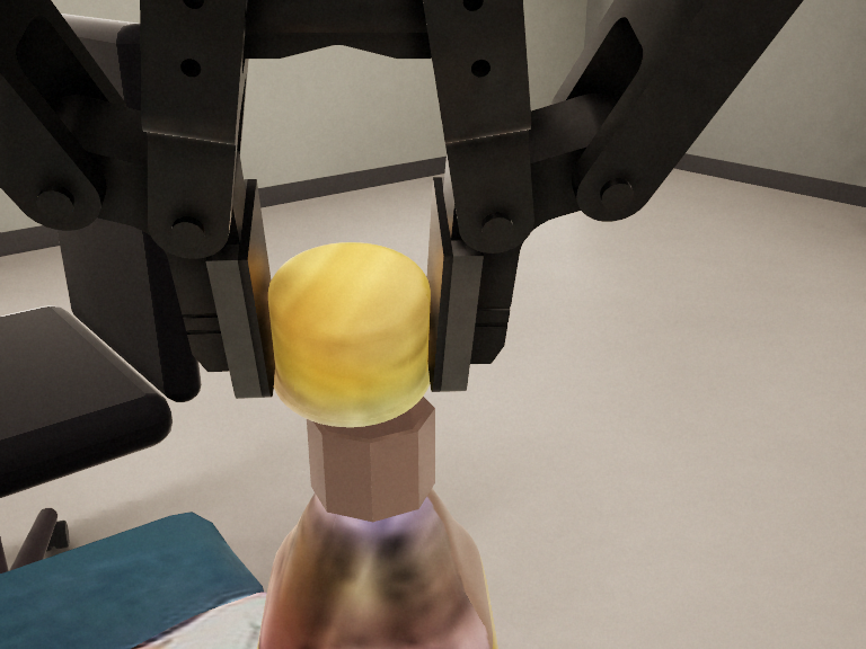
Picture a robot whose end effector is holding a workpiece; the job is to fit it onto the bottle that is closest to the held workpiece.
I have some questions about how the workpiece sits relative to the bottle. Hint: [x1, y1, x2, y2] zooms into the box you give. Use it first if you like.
[230, 220, 490, 480]
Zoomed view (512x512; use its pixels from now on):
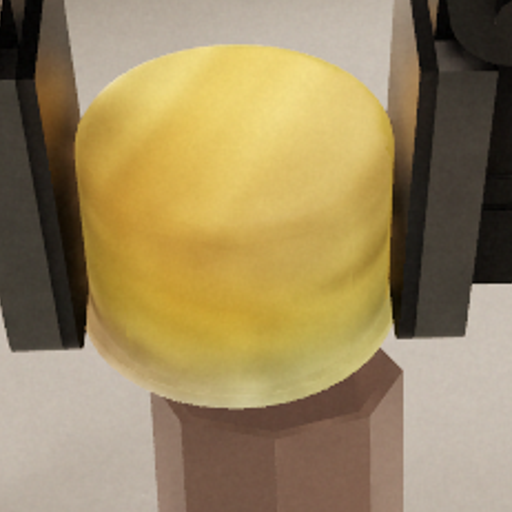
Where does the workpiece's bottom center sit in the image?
(240, 297)
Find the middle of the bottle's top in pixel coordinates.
(277, 374)
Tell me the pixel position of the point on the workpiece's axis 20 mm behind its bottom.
(234, 143)
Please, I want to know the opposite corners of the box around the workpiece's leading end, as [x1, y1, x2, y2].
[82, 199, 396, 410]
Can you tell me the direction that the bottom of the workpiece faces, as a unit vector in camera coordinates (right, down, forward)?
[-0.03, 0.78, 0.63]
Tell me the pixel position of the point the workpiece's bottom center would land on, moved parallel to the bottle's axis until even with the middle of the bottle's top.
(243, 374)
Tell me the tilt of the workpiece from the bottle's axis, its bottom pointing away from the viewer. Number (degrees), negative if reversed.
16
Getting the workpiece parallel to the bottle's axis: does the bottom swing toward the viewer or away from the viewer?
Toward
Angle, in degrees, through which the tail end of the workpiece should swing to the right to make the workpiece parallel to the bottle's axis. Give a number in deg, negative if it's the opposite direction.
0
